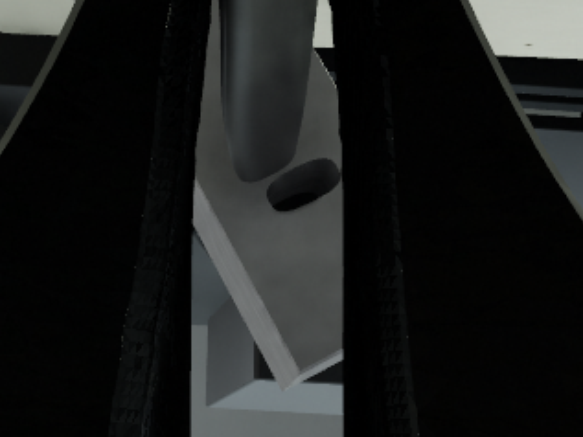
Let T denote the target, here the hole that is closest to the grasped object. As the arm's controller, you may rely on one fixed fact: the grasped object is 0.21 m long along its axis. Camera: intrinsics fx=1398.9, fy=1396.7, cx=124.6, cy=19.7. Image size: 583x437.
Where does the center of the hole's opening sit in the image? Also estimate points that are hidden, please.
(303, 184)
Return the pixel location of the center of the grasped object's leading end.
(264, 163)
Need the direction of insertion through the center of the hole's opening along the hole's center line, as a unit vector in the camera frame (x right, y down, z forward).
[0.03, 0.33, 0.94]
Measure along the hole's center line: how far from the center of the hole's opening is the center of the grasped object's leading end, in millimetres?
Unclear when looking along the axis: probably 0 to 17 mm. A look from the side would settle it.
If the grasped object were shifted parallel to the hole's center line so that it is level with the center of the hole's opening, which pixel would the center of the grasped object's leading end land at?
(262, 170)
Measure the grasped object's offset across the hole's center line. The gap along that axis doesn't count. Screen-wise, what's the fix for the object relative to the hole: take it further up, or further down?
Take it further down on the screen.
